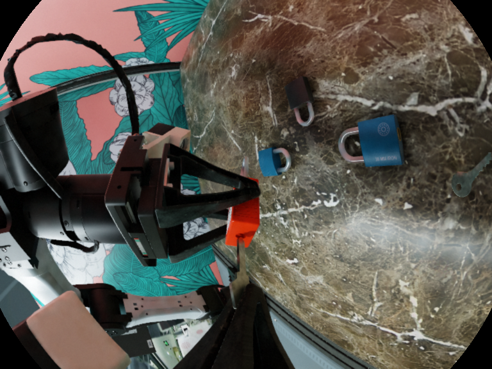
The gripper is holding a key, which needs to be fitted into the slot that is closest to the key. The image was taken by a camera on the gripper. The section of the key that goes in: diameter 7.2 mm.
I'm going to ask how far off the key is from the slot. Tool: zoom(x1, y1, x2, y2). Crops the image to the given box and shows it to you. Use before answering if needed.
zoom(190, 190, 290, 290)
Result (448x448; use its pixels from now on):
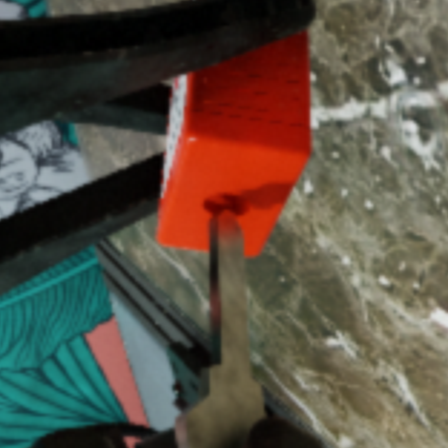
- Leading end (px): x=225, y=212
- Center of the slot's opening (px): x=226, y=205
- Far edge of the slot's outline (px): x=226, y=217
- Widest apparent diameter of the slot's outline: 49 px
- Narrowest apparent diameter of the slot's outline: 24 px
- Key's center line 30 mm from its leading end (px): x=231, y=379
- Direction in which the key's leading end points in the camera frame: [-0.05, -0.69, 0.72]
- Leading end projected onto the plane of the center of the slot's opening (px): x=225, y=204
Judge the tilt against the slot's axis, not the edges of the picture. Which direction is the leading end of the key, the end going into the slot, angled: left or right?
left
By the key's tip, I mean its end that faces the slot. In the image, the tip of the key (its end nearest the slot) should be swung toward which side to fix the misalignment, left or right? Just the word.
right
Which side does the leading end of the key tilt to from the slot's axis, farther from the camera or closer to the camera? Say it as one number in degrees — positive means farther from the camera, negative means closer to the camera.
1.1
